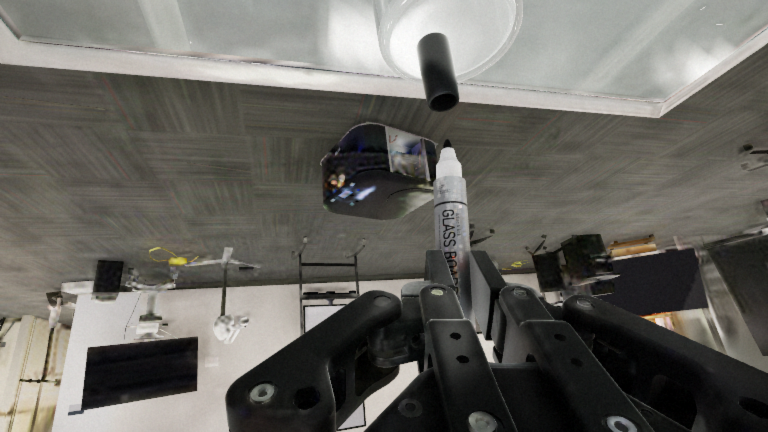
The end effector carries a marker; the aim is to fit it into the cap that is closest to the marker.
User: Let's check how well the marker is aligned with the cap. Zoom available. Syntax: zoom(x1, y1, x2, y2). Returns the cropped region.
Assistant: zoom(370, 60, 490, 180)
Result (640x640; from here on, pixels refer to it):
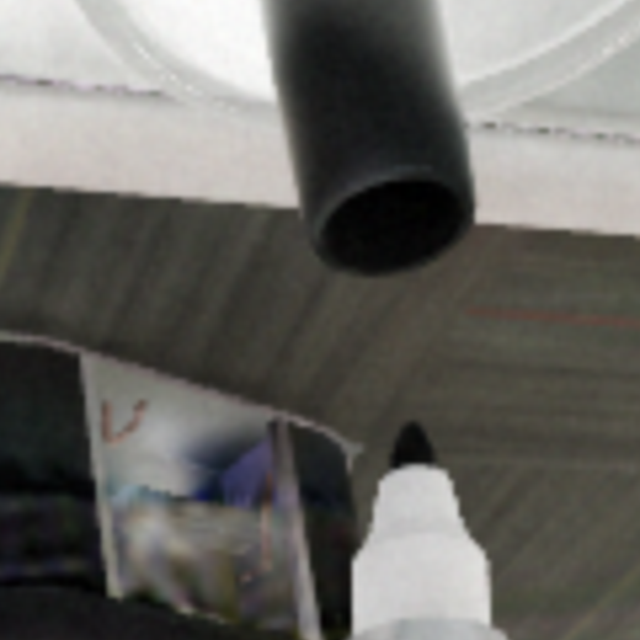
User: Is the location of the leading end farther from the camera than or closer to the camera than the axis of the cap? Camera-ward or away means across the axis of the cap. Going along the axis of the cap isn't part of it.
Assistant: Farther
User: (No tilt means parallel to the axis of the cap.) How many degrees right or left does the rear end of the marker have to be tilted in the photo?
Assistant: 7° right.
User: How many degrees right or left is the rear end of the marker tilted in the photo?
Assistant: 7° left.
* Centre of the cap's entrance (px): (392, 226)
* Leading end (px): (411, 424)
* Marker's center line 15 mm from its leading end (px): (418, 564)
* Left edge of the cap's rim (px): (322, 243)
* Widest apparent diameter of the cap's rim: 146 px
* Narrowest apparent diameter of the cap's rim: 87 px
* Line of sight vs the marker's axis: 59 deg
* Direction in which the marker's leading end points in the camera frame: [0.01, -0.94, 0.34]
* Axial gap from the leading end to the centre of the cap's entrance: 16 mm
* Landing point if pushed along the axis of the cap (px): (385, 288)
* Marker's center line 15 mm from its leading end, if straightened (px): (436, 561)
